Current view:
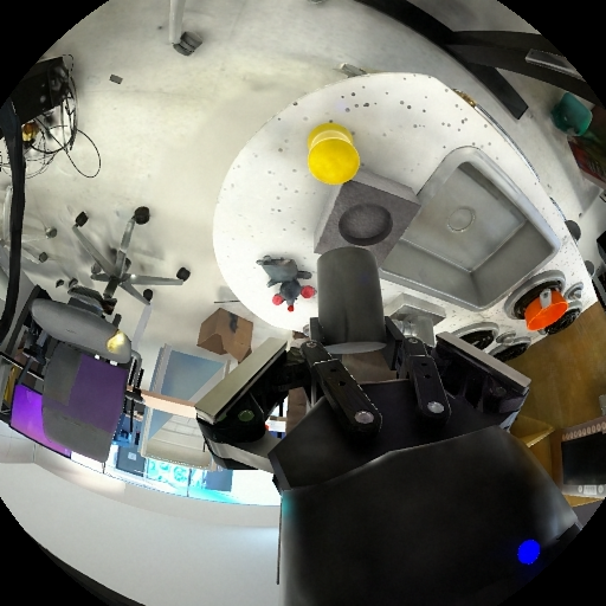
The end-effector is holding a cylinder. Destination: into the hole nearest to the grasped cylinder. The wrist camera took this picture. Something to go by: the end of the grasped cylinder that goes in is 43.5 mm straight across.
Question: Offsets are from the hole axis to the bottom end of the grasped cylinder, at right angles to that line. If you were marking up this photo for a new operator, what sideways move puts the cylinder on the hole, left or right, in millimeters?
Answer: Right, 19.4 mm

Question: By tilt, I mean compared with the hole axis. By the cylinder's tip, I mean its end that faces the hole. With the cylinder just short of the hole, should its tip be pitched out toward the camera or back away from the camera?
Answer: Back away from the camera

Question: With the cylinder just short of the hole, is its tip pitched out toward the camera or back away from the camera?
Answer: Out toward the camera

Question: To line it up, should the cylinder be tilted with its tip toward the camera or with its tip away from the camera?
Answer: Tilt it 14° with its tip away from the camera.
